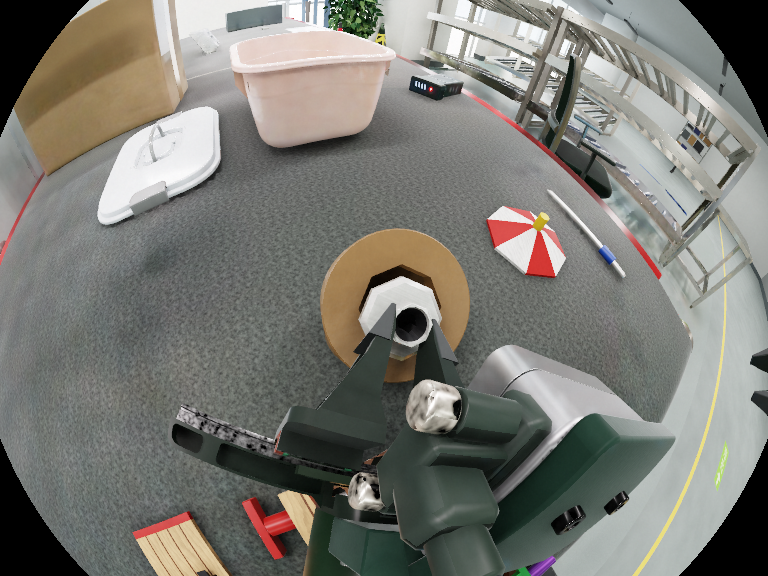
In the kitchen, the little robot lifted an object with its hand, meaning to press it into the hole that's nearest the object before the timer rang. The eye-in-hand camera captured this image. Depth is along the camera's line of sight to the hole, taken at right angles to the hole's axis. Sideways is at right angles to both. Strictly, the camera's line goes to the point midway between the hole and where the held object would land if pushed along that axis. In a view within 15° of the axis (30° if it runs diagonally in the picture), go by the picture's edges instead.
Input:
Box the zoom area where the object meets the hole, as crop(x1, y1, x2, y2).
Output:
crop(310, 240, 480, 410)
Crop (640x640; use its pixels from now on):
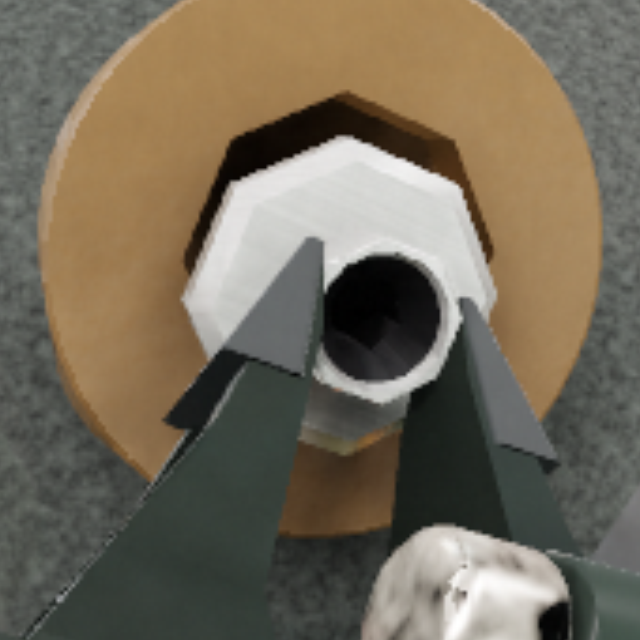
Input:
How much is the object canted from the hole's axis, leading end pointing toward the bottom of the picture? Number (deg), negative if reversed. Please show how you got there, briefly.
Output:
Leading end at [337, 294]
20 mm back along its center line: [377, 318]
If it were straight, that would be at [379, 314]
The difference has a component of 4.6 px toward the bottom of the picture
At about 7.12 px/mm, that's 4.6 / 7.12 = 0.6 mm
Its back end leans asin(0.6 / 20) = 2° that way, so its leading end points toward the top of the picture
So: -2
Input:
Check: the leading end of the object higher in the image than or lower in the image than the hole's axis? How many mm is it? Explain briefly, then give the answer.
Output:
Leading end at [337, 294], hole at [345, 255]
Gap along the axis ≈ 8.1 mm
Pushed straight in, it lands at [323, 287]
Its miss has a component of 37.7 px toward the bottom of the picture
Scale that way ≈ 6.04 px/mm
Offset = 37.7 / 6.04 = 6.2 mm
So: 6.2 mm lower
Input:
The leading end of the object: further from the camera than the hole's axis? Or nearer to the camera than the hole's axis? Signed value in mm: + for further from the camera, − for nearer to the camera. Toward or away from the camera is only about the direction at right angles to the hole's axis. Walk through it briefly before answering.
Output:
Leading end at [337, 294], hole at [345, 255]
Gap along the axis ≈ 8.1 mm
Pushed straight in, it lands at [323, 287]
Its miss has a component of 8.0 px nearer to the camera
Scale that way ≈ 5.72 px/mm
Offset = 8.0 / 5.72 = 1.4 mm
So: -1.4
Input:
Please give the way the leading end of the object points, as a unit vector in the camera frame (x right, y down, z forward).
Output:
[-0.22, -0.07, 0.97]
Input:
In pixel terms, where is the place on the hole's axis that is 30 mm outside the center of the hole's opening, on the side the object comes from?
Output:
[410, 279]
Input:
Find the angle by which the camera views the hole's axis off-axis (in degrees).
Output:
19
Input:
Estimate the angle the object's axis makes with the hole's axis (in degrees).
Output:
2
